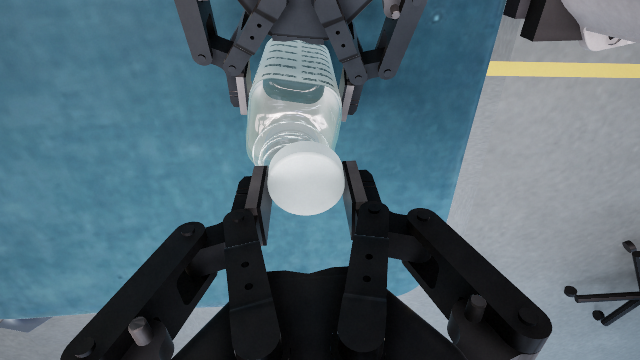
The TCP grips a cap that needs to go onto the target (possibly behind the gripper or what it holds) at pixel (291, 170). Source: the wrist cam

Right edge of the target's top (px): (321, 170)
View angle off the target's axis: 33.7°
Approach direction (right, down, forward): [-0.05, -0.58, 0.81]
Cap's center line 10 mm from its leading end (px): (306, 184)
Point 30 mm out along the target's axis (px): (289, 206)
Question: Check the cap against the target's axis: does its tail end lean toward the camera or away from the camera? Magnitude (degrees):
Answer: Toward, 0.8°
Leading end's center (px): (306, 173)
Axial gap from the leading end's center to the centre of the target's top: 5.0 mm
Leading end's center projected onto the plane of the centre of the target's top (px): (305, 168)
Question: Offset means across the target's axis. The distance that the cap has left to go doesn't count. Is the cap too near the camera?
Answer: Yes
